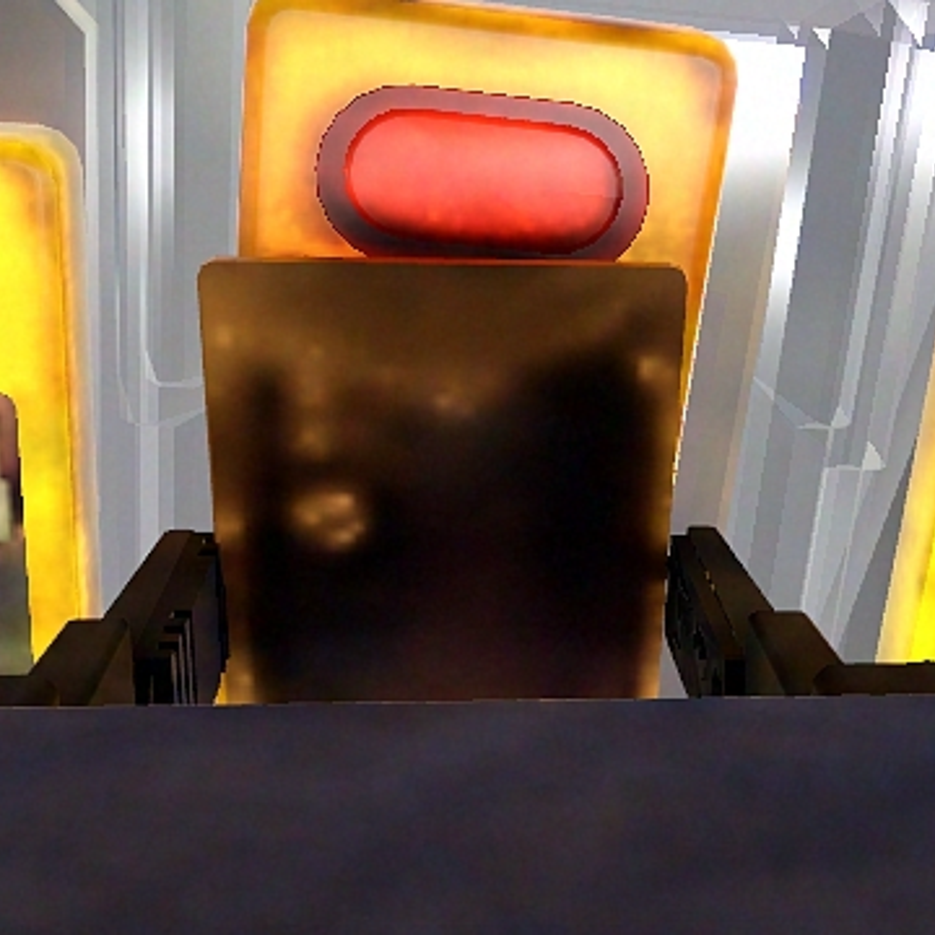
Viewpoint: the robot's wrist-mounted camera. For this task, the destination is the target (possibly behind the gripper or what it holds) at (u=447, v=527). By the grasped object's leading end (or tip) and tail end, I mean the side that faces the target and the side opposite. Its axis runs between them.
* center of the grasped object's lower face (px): (443,599)
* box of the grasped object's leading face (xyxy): [198, 255, 686, 882]
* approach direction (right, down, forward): [-0.07, -0.35, 0.93]
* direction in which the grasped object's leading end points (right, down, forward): [-0.06, -0.40, 0.91]
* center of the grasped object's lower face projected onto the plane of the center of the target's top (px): (443,564)
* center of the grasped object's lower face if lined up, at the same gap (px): (448,560)
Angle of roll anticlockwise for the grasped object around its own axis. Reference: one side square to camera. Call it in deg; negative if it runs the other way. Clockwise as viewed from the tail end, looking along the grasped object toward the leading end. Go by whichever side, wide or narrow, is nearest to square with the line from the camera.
0.2
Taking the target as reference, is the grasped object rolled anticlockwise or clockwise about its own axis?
anticlockwise
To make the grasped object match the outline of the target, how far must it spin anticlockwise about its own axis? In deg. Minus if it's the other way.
-5.3
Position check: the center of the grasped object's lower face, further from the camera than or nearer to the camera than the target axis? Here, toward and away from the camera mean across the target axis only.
further
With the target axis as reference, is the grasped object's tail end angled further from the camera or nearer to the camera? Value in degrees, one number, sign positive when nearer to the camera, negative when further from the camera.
-3.2
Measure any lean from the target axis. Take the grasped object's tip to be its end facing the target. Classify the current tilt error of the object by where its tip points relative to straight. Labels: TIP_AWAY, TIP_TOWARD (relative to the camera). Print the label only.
TIP_TOWARD
